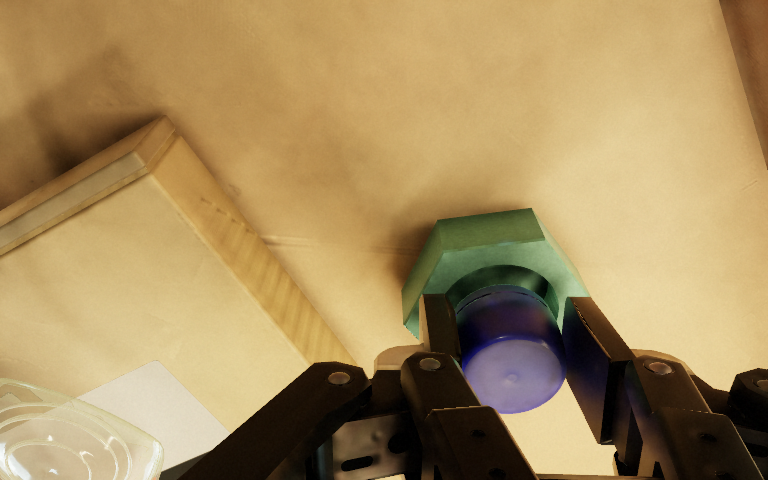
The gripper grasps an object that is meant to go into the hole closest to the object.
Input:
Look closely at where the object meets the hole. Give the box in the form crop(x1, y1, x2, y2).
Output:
crop(350, 200, 610, 460)
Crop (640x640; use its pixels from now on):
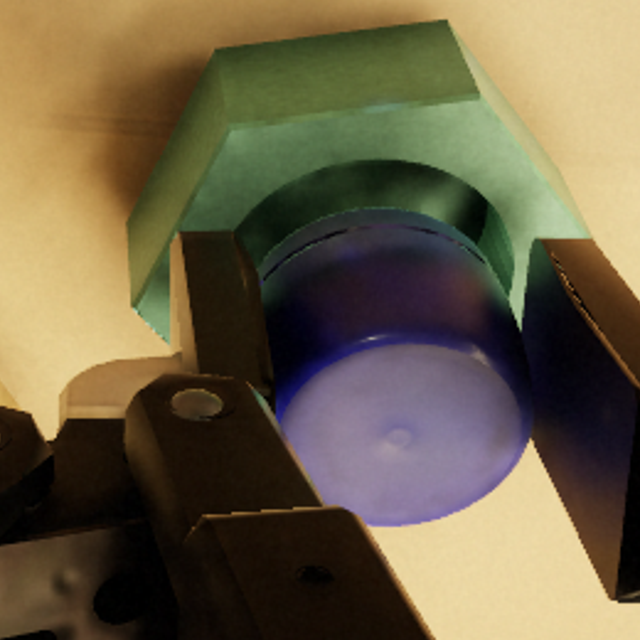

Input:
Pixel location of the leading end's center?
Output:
(368, 307)

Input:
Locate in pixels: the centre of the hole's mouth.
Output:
(364, 283)

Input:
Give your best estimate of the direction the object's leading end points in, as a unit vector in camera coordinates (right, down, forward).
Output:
[0.01, -0.51, 0.86]

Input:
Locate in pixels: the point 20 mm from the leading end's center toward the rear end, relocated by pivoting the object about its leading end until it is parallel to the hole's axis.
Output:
(400, 427)

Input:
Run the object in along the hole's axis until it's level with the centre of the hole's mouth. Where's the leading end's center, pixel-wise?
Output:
(365, 297)

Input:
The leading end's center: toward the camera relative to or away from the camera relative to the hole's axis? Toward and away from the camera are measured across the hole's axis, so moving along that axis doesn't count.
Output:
away

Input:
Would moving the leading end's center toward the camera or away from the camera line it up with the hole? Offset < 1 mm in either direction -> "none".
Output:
toward
